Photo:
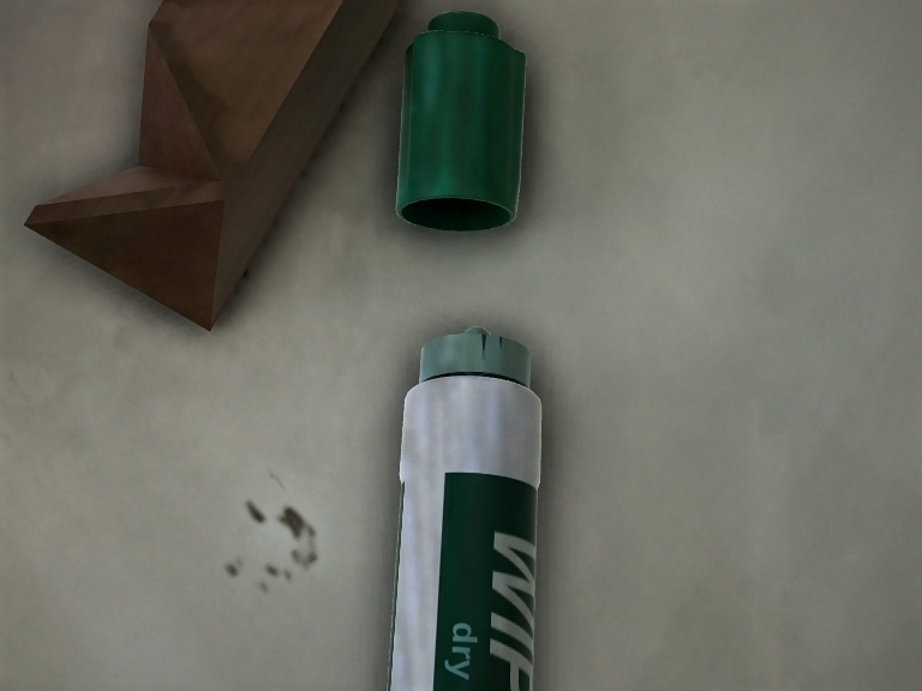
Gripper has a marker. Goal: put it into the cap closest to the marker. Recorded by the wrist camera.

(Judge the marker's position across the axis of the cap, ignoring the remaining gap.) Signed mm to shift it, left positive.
3.4 mm

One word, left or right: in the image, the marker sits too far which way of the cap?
right

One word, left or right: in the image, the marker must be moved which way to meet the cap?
left

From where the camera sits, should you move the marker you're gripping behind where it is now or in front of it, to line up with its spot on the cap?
Behind

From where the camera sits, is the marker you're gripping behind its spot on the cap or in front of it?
In front

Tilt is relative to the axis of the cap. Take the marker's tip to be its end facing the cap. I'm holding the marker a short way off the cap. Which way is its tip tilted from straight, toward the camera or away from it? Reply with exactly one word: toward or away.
away
